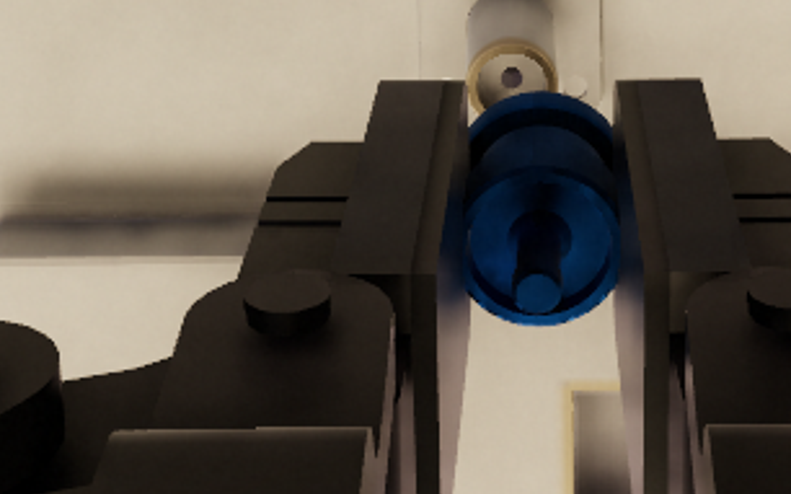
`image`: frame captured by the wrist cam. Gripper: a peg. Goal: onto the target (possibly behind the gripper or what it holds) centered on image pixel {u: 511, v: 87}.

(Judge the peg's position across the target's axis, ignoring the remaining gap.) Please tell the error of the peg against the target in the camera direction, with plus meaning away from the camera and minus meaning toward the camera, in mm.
+3 mm

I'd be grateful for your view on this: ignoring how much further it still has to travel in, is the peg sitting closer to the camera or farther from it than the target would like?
farther

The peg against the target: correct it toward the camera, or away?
toward the camera

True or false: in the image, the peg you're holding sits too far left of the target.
False

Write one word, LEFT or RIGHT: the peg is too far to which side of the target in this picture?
RIGHT

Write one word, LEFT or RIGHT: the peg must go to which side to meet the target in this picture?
LEFT
